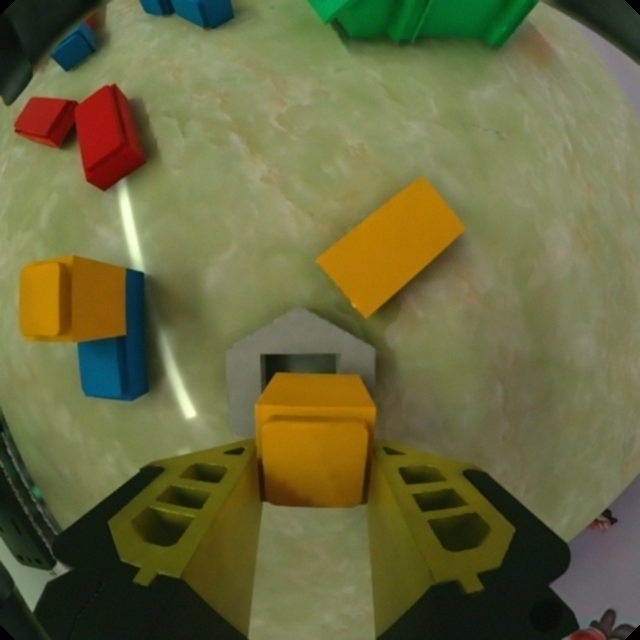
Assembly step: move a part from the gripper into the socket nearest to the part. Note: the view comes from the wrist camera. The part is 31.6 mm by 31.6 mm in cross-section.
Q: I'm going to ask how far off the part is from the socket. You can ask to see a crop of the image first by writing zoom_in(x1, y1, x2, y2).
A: zoom_in(230, 260, 440, 470)
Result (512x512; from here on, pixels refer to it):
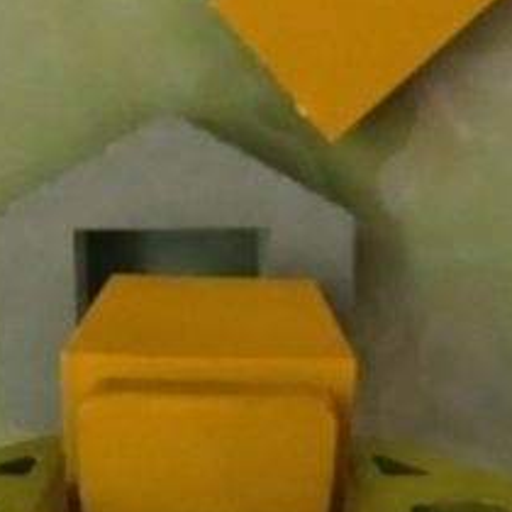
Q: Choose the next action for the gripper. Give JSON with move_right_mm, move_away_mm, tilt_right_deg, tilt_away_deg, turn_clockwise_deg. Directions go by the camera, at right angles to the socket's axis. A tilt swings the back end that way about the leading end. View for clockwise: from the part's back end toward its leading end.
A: {"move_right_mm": -5.6, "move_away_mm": -6.3, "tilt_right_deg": 3, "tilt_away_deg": -1, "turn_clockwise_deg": -2}
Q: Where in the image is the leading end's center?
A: [210, 373]
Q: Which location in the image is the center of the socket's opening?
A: [173, 324]
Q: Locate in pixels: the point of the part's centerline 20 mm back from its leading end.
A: [208, 423]
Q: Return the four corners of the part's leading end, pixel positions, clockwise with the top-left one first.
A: [111, 274], [314, 279], [303, 461], [113, 455]
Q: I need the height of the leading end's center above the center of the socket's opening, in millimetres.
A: 8.3
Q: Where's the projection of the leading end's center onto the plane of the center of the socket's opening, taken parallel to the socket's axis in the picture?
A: [208, 357]
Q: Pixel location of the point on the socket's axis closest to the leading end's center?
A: [172, 338]
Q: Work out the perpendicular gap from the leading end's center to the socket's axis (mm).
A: 8.5
